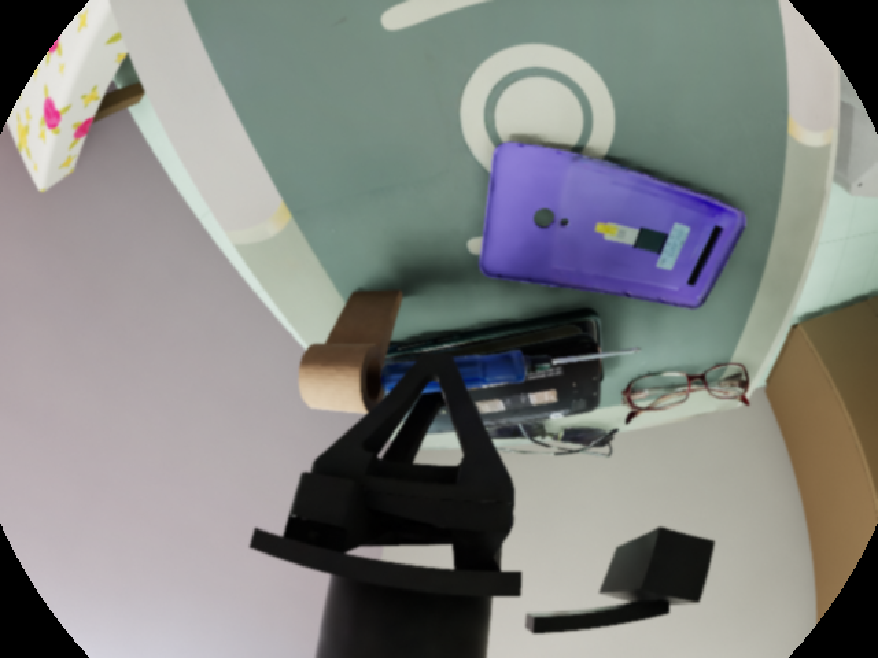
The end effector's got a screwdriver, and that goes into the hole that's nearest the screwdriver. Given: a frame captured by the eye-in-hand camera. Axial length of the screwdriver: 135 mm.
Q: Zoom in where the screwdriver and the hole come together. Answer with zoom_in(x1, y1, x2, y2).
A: zoom_in(320, 280, 490, 450)
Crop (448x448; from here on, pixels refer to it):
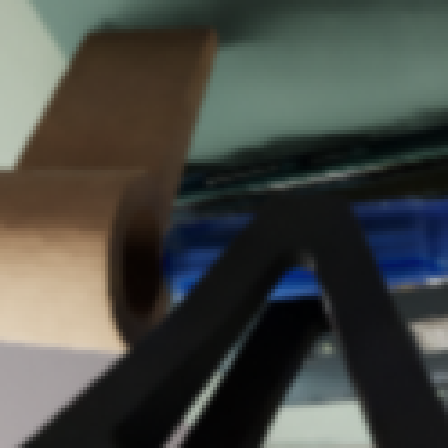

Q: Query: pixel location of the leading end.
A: [166, 263]

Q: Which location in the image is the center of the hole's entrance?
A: [144, 263]

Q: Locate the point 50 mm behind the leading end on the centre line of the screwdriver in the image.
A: [433, 238]

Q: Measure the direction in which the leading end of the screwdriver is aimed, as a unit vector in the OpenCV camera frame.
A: [-0.99, 0.11, 0.07]

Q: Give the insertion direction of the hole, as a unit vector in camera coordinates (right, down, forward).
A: [-0.98, 0.00, 0.18]

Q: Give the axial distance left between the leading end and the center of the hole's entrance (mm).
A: 2.7 mm

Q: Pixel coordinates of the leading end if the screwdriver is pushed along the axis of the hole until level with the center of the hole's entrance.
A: [153, 263]

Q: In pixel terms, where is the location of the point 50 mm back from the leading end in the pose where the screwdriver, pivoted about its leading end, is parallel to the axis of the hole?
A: [434, 272]

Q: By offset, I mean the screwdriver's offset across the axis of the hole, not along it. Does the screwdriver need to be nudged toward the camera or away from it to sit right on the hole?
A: Toward it

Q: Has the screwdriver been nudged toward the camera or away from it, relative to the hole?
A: Away from it

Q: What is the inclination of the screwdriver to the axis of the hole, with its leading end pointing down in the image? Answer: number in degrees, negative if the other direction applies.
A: +7

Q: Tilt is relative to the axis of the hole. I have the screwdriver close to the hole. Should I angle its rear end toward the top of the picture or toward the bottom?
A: Bottom

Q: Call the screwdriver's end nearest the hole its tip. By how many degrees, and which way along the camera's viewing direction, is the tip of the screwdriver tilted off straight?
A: 5° toward the camera

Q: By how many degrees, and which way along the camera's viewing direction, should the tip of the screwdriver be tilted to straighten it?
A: 5° away from the camera
